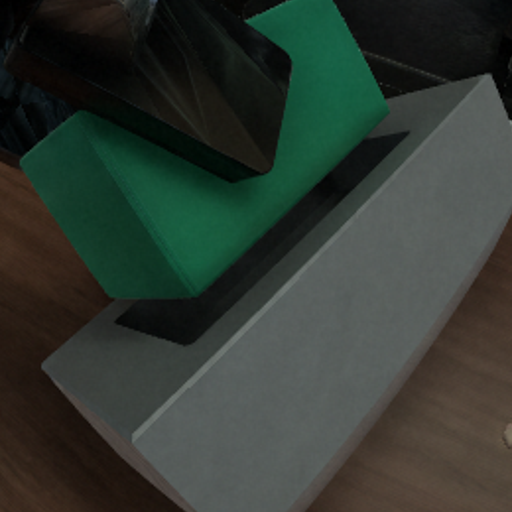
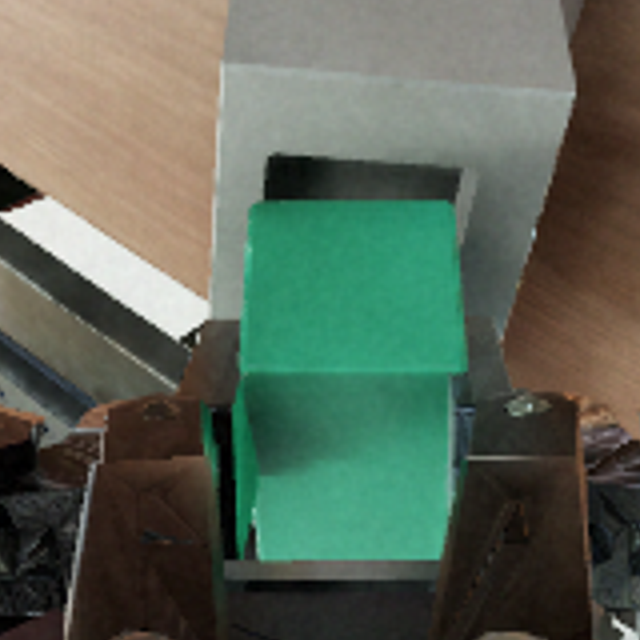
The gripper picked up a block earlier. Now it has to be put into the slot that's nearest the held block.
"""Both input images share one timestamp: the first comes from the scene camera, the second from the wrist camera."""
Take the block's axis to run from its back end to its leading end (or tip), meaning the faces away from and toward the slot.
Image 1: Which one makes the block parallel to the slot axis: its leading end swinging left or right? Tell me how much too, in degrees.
right, 1 deg
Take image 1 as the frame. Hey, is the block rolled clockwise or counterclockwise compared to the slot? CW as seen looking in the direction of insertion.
counterclockwise
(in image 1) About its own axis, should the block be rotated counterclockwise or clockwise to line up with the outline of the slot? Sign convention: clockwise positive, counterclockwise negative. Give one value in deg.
6
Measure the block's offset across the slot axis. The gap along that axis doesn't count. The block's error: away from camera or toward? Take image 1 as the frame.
Away from the camera.
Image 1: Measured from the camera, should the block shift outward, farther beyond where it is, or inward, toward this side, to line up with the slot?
Inward
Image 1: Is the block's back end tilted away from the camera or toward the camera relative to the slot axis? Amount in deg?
away, 1 deg
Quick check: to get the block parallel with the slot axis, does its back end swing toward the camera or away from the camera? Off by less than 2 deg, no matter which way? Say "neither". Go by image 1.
neither
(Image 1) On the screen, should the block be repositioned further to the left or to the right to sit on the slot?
It should be repositioned further to the left.
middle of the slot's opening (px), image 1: [268, 222]
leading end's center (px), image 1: [261, 198]
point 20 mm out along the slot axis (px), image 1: [211, 127]
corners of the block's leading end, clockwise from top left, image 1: [109, 300], [297, 141], [394, 111], [198, 301]
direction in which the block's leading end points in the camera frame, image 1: [0.48, 0.82, 0.31]
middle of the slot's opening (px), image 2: [350, 300]
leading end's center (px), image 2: [351, 329]
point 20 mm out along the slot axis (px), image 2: [348, 407]
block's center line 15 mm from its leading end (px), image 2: [350, 411]
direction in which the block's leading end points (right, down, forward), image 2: [0.03, -0.64, 0.77]
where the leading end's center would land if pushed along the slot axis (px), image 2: [351, 308]
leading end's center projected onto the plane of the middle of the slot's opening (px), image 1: [272, 217]
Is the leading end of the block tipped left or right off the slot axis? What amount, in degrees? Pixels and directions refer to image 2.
left, 1 deg
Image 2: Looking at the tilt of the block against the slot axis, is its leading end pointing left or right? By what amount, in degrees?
left, 1 deg
